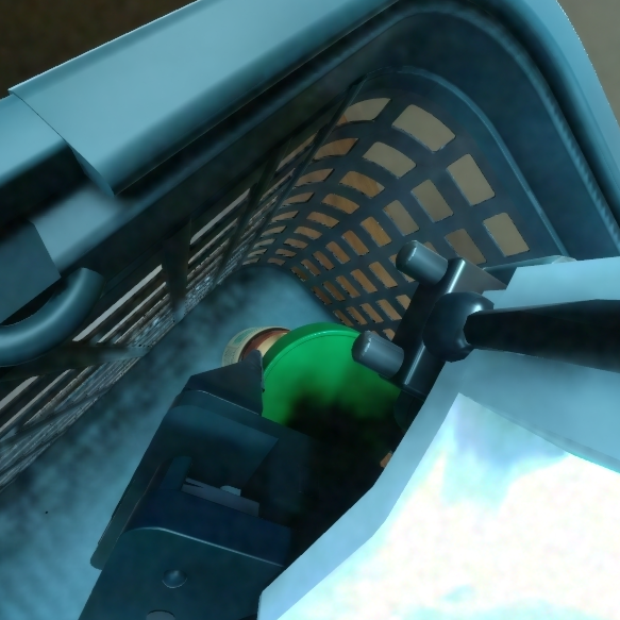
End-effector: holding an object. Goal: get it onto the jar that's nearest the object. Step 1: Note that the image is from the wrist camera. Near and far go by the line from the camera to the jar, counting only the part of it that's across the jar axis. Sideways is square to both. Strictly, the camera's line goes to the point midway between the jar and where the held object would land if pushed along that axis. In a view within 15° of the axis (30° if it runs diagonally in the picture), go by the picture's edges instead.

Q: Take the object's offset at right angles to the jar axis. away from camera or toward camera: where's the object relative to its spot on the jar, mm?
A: toward camera, 14.9 mm
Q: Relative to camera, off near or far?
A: Near
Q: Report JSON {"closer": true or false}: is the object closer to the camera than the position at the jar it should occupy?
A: {"closer": true}
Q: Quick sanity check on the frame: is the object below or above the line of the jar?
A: Below
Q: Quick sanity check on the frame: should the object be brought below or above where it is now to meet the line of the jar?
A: Above
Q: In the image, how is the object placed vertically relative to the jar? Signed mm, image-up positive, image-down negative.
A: -5.2 mm
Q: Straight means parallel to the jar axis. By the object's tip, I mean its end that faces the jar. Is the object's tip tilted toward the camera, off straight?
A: No.
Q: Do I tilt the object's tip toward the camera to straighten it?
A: Yes.
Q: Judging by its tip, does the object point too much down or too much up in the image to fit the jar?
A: up
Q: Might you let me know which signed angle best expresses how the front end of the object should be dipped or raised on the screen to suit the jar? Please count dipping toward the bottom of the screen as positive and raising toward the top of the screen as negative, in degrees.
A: +14°
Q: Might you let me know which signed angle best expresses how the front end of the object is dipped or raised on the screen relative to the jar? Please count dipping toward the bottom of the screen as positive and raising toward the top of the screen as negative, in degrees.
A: -14°
